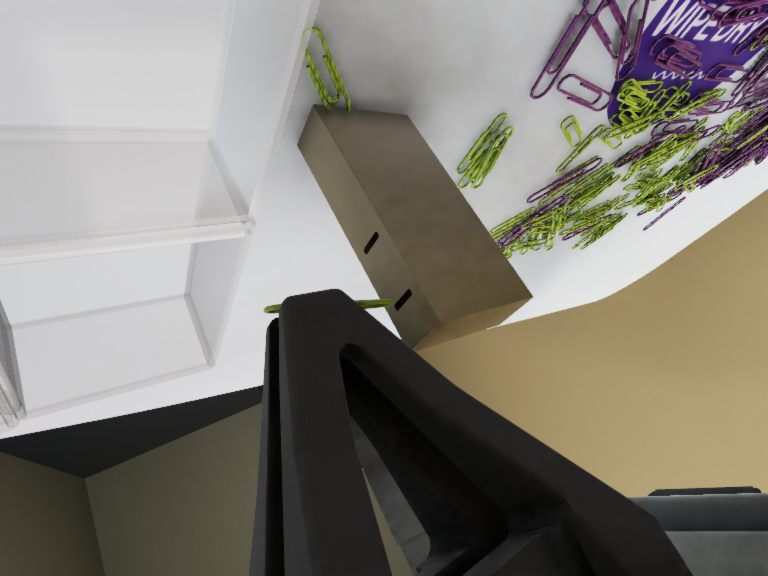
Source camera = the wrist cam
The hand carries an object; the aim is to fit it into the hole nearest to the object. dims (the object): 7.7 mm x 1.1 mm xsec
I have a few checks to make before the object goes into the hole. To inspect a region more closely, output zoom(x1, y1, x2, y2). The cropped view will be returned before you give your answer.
zoom(330, 240, 430, 340)
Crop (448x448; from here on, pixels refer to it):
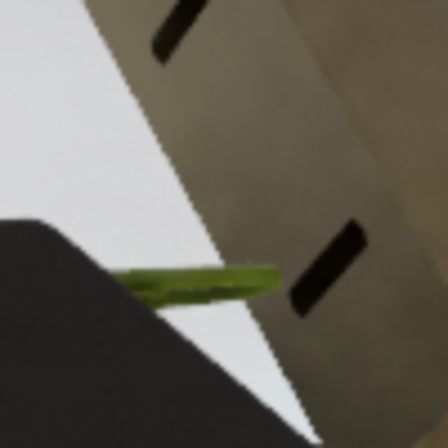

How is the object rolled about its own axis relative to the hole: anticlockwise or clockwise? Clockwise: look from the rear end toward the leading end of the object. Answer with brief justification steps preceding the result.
Across its leading end, its midline runs from [269, 273] to [272, 292]
Matched to the hole, that would run from [267, 274] to [274, 291]
So it's rolled about 22° clockwise
=> clockwise

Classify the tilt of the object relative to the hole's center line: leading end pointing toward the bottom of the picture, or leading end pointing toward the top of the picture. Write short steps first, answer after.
Leading end at [271, 282]
10 mm back along its center line: [117, 290]
If it were straight, that would be at [125, 314]
The difference has a component of 24.8 px toward the top of the picture
At about 18.91 px/mm, that's 24.8 / 18.91 = 1.3 mm
Its rear end leans asin(1.3 / 10) = 7° that way, so its leading end points toward the bottom of the picture
=> down
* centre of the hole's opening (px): [326, 268]
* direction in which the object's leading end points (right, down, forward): [0.82, -0.02, 0.57]
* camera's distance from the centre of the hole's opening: 11.7 cm
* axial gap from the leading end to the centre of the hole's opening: 4.4 mm
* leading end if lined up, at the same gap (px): [268, 281]
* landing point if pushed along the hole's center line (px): [329, 270]
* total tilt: 8 degrees
